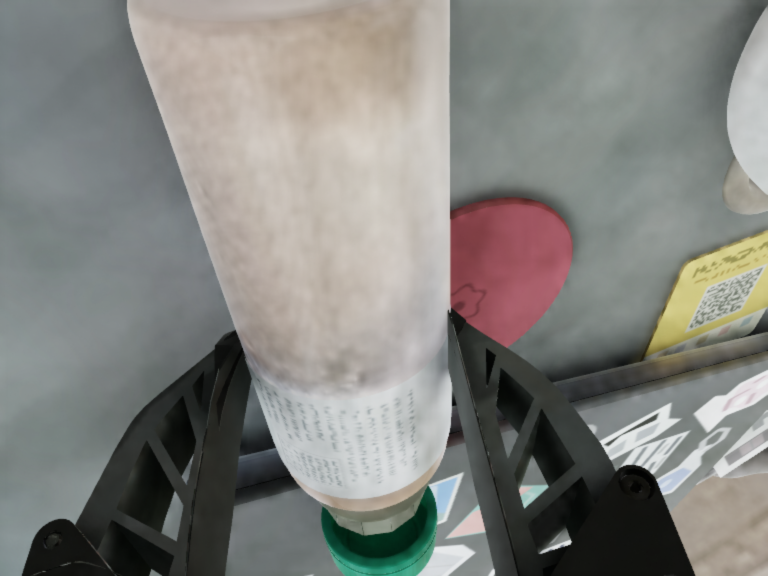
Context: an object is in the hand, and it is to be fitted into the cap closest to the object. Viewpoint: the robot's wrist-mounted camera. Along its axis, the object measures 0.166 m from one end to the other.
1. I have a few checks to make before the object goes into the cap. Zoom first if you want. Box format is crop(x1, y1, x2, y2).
crop(160, 146, 590, 576)
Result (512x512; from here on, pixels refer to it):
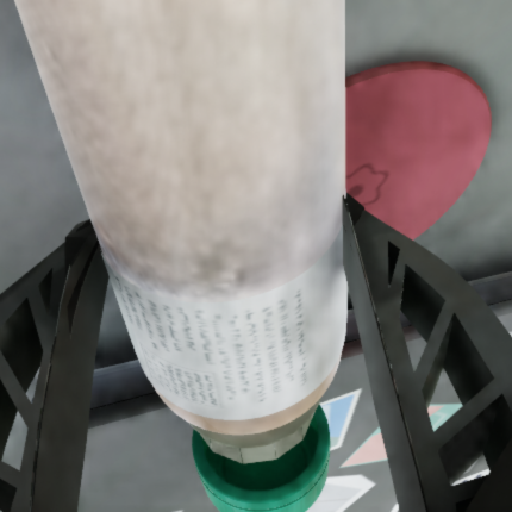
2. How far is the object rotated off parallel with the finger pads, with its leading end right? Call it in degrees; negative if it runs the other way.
+1
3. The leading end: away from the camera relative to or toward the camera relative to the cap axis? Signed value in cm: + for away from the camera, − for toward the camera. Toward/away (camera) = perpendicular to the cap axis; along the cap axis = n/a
+0.3
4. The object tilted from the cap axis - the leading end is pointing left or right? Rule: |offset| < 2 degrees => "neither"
neither
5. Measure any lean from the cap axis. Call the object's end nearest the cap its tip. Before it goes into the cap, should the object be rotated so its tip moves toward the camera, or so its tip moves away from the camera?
It should be rotated so its tip moves toward the camera.
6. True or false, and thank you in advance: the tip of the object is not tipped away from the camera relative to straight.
False
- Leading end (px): (253, 404)
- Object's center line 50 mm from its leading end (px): (235, 298)
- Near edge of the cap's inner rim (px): (269, 490)
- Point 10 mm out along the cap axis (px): (257, 416)
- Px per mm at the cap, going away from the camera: 3.1
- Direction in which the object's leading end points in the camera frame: [0.08, 0.72, 0.69]
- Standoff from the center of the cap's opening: 1.1 cm
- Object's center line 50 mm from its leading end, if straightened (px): (236, 290)
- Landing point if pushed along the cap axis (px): (257, 426)
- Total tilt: 3 degrees
